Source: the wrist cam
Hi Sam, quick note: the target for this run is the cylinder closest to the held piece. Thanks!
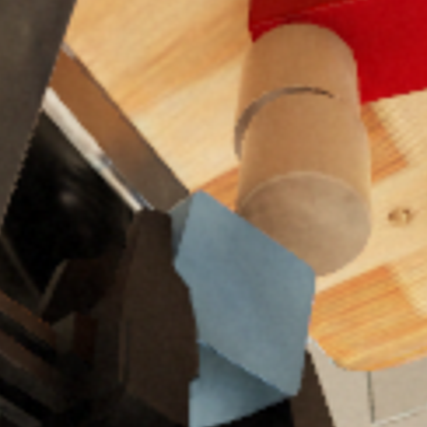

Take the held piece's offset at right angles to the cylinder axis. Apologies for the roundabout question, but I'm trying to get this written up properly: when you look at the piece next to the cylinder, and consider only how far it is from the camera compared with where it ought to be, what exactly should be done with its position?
Move it farther from the camera
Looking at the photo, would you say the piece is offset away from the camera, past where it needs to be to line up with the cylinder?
No
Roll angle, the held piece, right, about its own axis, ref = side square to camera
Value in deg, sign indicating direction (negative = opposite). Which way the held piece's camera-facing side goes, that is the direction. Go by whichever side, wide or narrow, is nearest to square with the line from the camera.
30
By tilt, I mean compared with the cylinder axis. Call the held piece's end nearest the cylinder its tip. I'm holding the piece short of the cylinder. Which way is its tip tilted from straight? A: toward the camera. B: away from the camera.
A
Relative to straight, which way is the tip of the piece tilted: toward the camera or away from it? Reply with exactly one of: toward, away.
toward
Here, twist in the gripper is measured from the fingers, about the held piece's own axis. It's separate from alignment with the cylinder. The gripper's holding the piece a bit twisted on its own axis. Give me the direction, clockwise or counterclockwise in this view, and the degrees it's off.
Counterclockwise, 10°
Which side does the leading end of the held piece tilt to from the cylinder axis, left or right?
right
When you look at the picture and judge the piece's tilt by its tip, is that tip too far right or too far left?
The tip is too far right.
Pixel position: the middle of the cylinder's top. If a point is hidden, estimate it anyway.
(302, 230)
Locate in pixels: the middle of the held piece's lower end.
(210, 260)
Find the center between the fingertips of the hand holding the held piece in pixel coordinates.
(191, 296)
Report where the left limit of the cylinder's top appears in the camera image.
(233, 227)
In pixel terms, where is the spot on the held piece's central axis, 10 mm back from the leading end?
(199, 301)
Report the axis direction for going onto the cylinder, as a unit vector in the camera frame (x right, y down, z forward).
[0.10, -0.71, 0.70]
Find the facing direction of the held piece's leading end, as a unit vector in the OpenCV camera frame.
[0.21, -0.81, 0.54]
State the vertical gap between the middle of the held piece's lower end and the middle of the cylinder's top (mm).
16
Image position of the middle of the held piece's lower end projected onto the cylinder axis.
(301, 281)
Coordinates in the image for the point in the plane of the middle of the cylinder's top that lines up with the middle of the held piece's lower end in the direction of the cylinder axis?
(216, 210)
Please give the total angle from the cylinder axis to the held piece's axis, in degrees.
13
